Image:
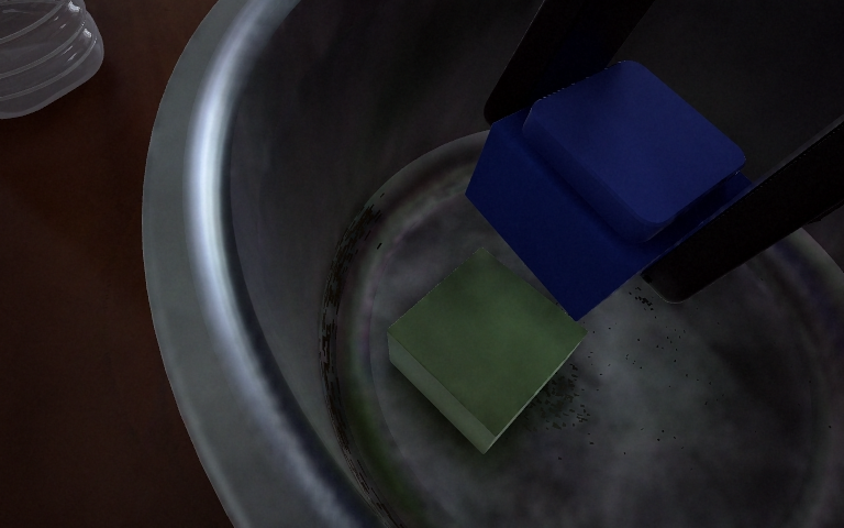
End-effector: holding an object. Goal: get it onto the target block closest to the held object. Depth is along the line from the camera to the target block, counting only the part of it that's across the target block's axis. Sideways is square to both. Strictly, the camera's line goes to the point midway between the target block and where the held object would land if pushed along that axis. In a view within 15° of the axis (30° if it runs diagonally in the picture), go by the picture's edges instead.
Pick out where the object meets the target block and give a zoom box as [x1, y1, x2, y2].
[270, 58, 740, 528]
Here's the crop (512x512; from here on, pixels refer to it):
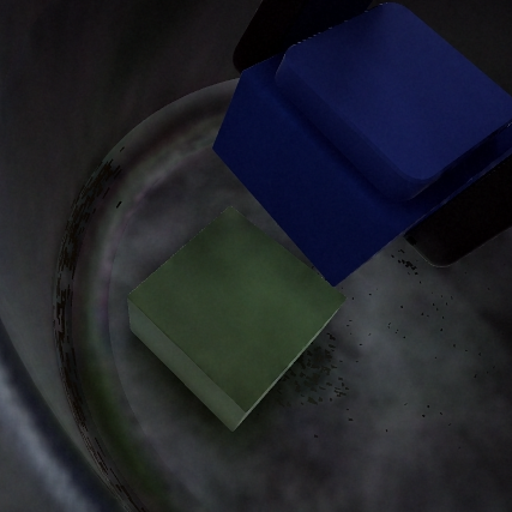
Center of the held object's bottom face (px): [330, 174]
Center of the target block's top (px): [237, 296]
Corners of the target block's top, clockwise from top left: [124, 294], [230, 203], [349, 298], [246, 413]
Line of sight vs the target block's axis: 26 deg
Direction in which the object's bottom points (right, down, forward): [-0.15, 0.47, 0.87]
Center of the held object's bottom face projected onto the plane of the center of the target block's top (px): [300, 236]
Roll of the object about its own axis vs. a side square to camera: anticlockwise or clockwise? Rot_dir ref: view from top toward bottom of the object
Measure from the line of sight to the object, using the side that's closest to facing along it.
Clockwise
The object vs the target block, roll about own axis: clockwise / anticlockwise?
Clockwise
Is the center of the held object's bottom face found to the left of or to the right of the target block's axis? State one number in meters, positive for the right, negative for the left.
+0.0069
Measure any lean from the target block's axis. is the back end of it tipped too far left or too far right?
right
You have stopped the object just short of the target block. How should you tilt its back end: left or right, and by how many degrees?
Left, 8°
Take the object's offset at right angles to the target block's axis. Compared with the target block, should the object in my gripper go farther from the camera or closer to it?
It should go closer to the camera.
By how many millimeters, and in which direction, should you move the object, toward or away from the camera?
19.4 mm toward the camera
